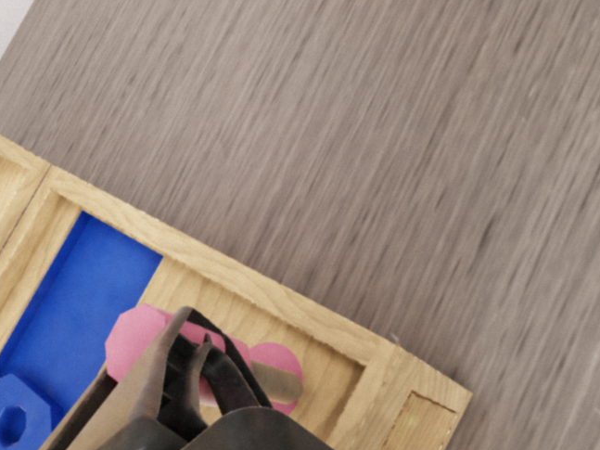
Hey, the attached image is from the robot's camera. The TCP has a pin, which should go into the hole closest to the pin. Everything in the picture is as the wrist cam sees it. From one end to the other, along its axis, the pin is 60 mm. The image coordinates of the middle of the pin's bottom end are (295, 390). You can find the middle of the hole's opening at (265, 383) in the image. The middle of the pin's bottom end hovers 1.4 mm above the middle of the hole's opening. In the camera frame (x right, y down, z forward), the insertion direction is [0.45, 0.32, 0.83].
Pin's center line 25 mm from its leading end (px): (240, 374)
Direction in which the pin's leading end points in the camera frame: [0.51, 0.31, 0.80]
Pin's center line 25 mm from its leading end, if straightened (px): (247, 374)
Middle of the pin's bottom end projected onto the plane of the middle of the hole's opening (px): (297, 390)
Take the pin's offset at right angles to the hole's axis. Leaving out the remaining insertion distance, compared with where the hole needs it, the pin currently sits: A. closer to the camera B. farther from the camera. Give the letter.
A
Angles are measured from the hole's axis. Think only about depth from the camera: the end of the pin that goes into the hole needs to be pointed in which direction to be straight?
Away from the camera
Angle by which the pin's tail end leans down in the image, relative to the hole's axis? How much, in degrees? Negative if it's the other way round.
1
